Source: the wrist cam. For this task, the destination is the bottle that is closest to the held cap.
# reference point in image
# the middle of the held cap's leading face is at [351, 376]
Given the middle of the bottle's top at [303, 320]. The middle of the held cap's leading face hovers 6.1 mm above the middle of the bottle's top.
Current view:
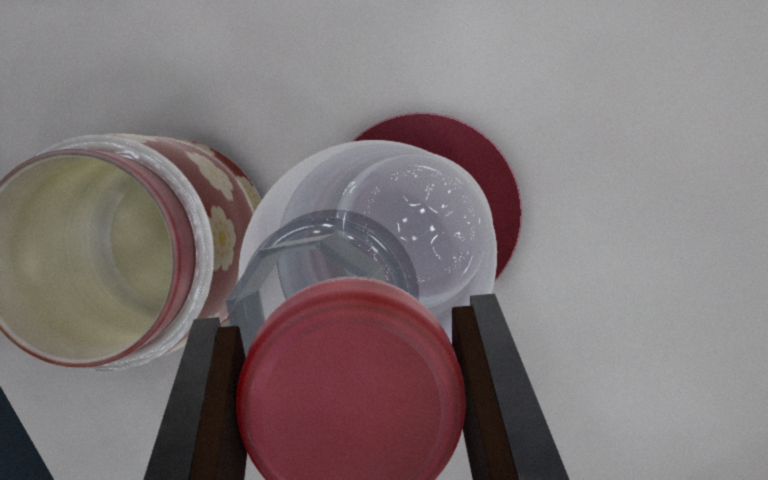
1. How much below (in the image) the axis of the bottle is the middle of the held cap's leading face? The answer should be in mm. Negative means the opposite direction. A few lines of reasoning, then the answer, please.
Leading end at [351, 376], bottle at [303, 320]
Gap along the axis ≈ 6.1 mm
Pushed straight on, it lands at [358, 366]
Its miss has a component of 44.8 px toward the bottom of the picture
Scale that way ≈ 5.95 px/mm
Offset = 44.8 / 5.95 = 7.5 mm
So: 7.5
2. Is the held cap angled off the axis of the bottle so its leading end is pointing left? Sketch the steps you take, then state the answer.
Leading end at [351, 376]
10 mm back along its center line: [351, 394]
If it were straight, that would be at [339, 394]
The difference has a component of 11.7 px right
At about 6.83 px/mm, that's 11.7 / 6.83 = 1.7 mm
Its back end leans asin(1.7 / 10) = 10° that way, so its leading end points left
So: yes
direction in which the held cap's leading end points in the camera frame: [-0.04, -0.09, 1.00]
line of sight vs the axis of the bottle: 18 deg
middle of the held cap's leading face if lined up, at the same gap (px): [293, 327]
